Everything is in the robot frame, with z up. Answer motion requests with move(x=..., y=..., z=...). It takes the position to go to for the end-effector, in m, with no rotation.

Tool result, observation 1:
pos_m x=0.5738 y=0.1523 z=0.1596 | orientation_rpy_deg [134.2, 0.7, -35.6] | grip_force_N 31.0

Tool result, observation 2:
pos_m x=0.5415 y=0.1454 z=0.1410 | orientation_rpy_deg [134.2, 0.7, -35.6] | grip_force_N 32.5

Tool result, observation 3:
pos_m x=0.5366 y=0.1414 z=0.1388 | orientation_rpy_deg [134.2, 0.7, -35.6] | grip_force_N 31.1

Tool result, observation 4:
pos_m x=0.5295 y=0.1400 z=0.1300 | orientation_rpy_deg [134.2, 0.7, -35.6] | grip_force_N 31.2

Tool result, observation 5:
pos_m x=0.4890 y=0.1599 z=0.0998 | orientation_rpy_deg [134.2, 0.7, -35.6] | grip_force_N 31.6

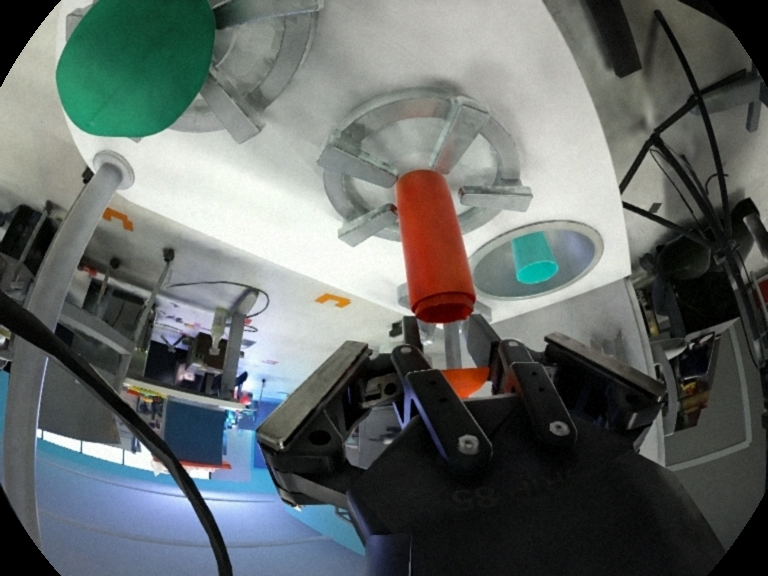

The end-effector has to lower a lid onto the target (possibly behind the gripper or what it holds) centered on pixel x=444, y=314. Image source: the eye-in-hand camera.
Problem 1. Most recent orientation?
[134.2, 0.7, -35.6]

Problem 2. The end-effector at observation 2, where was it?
x=0.5415 y=0.1454 z=0.1410
